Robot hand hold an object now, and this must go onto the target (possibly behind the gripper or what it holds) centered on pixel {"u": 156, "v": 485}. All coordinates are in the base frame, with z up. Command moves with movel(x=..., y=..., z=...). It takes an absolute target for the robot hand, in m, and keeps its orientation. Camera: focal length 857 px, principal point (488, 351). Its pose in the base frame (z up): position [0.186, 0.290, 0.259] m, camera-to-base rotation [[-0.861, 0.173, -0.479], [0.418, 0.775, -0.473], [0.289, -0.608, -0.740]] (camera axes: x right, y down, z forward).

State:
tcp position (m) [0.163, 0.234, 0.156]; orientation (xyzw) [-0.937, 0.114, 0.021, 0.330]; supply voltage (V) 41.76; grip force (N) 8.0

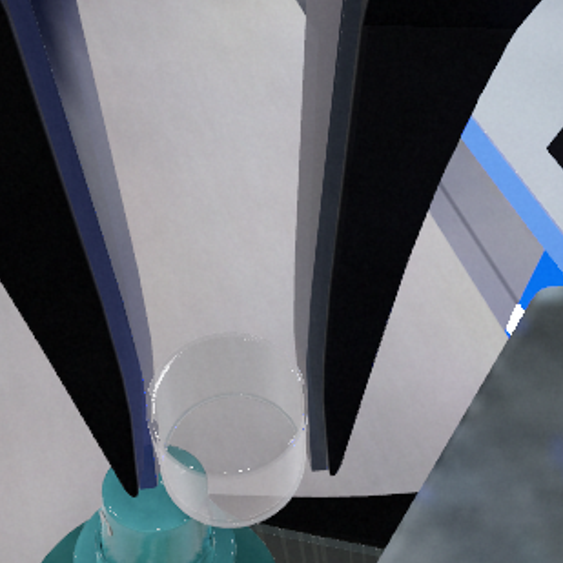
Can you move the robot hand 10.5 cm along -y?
movel(x=0.163, y=0.129, z=0.156)

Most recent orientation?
[-0.937, 0.114, 0.021, 0.330]

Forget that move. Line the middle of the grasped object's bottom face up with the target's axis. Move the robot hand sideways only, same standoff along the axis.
movel(x=0.174, y=0.234, z=0.156)
